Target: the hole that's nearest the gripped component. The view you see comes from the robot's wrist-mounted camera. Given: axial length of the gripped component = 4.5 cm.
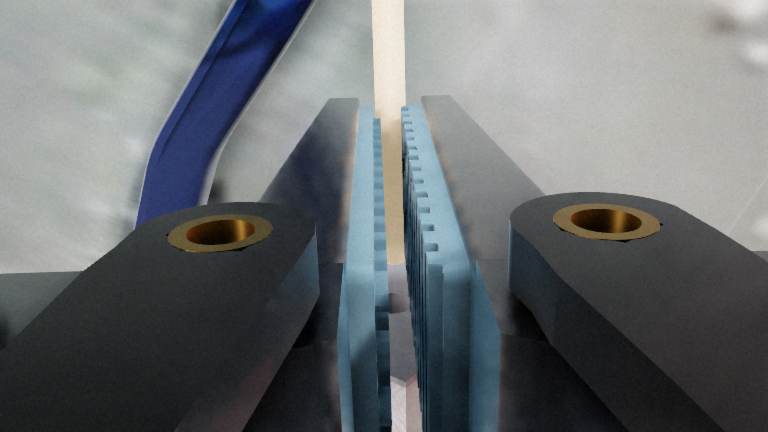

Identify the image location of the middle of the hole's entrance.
(392, 303)

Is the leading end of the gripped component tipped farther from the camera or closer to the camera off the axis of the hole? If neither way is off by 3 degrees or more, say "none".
Closer

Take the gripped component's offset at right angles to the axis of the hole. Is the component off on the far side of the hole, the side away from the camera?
Yes

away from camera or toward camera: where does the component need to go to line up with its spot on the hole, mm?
toward camera, 3 mm

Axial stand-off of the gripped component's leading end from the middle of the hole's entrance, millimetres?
6 mm

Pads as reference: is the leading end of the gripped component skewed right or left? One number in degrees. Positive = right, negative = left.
0

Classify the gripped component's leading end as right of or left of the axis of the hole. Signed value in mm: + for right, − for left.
0

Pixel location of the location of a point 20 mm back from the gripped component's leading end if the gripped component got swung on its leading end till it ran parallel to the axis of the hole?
(393, 137)

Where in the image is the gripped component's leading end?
(394, 261)

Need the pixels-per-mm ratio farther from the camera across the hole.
3.0

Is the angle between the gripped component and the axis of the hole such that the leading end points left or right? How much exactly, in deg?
1 degree right

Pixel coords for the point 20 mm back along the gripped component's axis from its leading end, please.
(391, 135)

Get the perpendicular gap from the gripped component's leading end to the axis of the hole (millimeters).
3
